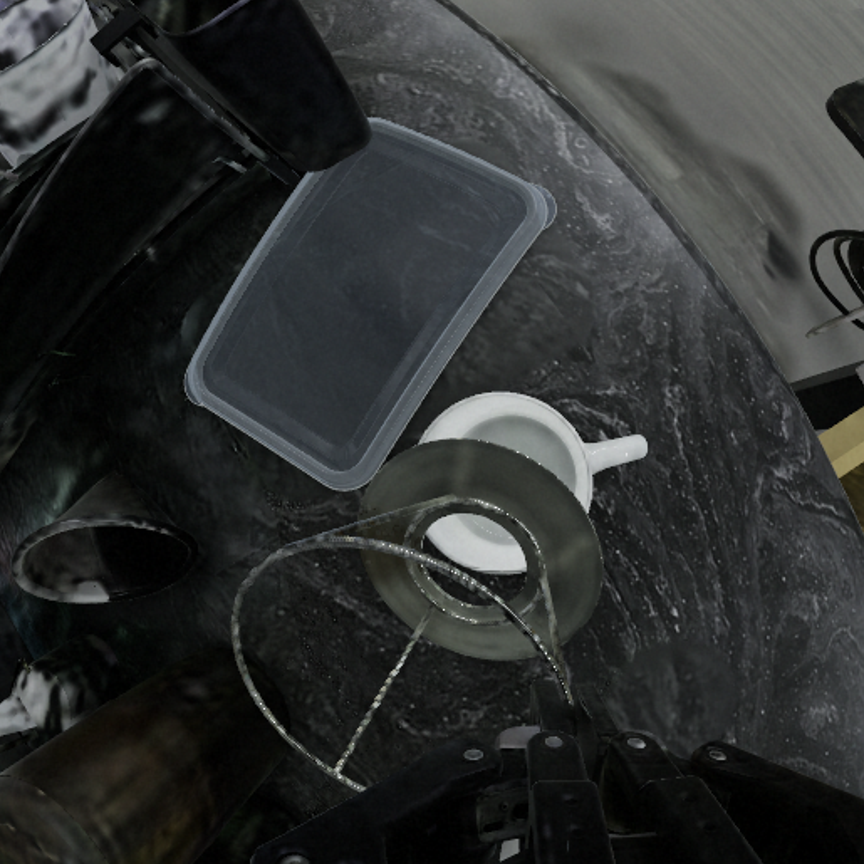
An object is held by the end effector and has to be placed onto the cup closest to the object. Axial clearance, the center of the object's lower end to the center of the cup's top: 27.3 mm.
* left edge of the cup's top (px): (408, 483)
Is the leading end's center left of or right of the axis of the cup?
left
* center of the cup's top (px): (499, 483)
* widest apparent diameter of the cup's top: 185 px
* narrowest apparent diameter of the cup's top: 181 px
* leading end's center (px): (473, 560)
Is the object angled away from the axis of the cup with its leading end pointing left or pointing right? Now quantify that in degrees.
right, 12°
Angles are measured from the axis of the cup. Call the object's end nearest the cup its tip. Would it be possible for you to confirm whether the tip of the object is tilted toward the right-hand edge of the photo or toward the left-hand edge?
It is tilted toward the right-hand edge.
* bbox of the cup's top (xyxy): [409, 391, 592, 574]
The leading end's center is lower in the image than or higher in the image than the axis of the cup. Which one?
lower
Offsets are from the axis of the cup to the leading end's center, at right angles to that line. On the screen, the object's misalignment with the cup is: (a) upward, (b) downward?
(b) downward
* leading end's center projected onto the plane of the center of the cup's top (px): (481, 550)
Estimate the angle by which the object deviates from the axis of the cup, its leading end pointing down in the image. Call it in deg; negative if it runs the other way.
-22
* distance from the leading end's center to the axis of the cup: 30 mm
